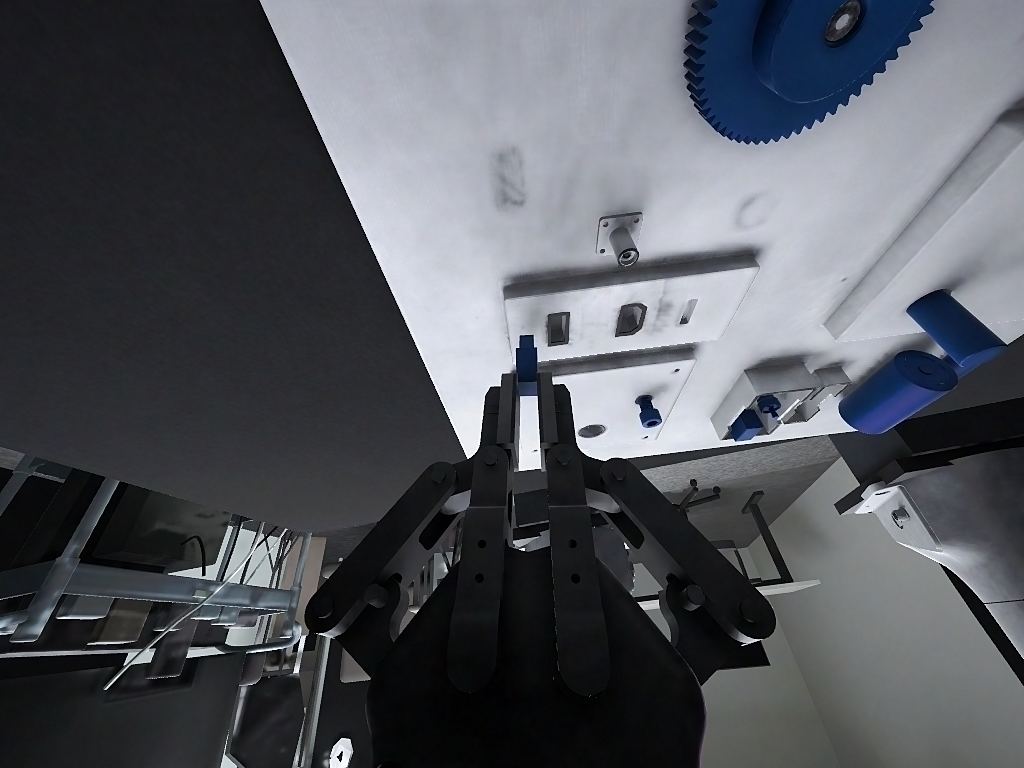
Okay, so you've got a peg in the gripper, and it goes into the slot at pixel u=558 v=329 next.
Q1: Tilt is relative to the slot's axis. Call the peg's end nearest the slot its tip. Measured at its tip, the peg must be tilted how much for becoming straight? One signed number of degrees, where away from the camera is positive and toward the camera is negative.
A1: -7°

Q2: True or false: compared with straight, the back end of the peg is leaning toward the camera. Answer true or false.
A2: true

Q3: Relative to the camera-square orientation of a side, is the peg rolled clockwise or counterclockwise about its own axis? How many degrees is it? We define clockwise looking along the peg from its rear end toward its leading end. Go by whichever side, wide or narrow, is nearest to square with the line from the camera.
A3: 3 degrees counterclockwise

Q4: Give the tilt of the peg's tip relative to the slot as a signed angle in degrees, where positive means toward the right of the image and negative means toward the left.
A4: +5°

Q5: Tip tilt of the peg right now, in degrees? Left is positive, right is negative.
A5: -5°

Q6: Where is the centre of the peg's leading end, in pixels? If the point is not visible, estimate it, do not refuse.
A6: x=527, y=349

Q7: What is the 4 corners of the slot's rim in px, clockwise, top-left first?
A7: x=550, y=316, x=566, y=315, x=565, y=341, x=550, y=343

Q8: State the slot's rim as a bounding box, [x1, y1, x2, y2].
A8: [550, 315, 566, 343]

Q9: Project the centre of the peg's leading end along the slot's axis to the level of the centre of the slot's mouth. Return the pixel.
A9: x=525, y=333

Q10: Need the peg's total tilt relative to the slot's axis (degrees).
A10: 9
